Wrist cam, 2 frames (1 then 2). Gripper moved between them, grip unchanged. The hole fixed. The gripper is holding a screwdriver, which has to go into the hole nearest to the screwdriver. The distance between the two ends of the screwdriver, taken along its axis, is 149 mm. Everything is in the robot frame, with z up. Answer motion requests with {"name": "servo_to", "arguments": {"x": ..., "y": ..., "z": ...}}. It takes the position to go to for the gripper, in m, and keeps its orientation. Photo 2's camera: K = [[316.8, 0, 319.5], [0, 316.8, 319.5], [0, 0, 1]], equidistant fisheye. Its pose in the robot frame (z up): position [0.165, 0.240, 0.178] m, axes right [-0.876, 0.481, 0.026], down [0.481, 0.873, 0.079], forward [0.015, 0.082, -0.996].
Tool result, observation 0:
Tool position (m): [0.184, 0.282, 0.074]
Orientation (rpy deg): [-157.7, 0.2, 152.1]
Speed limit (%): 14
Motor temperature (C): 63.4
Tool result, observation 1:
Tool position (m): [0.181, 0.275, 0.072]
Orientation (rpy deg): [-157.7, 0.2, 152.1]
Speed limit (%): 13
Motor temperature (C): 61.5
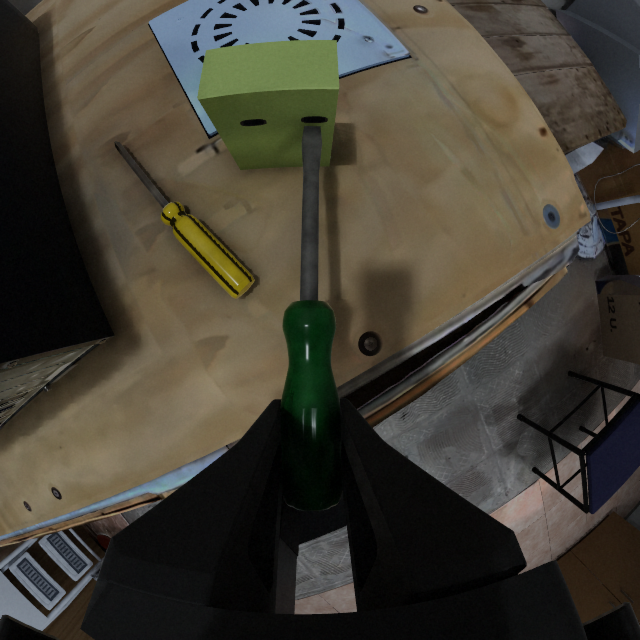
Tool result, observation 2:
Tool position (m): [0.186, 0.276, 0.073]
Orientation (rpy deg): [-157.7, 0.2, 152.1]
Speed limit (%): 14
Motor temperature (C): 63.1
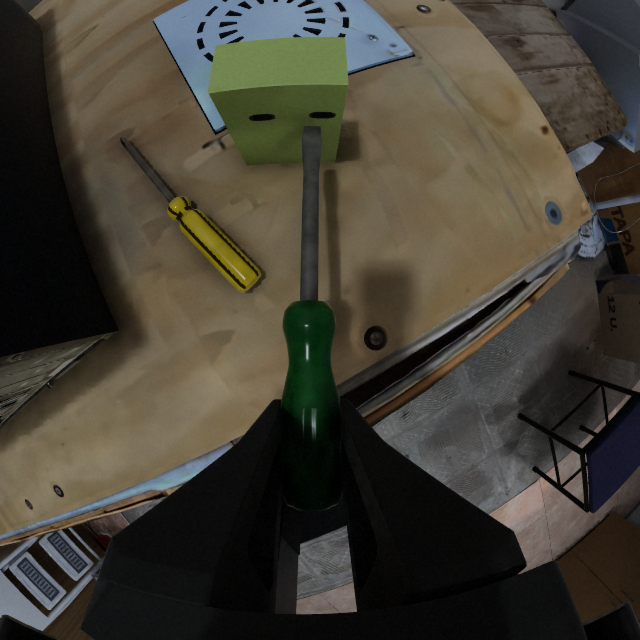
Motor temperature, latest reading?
63.1 C
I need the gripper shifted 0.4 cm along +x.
{"name": "servo_to", "arguments": {"x": 0.190, "y": 0.276, "z": 0.073}}
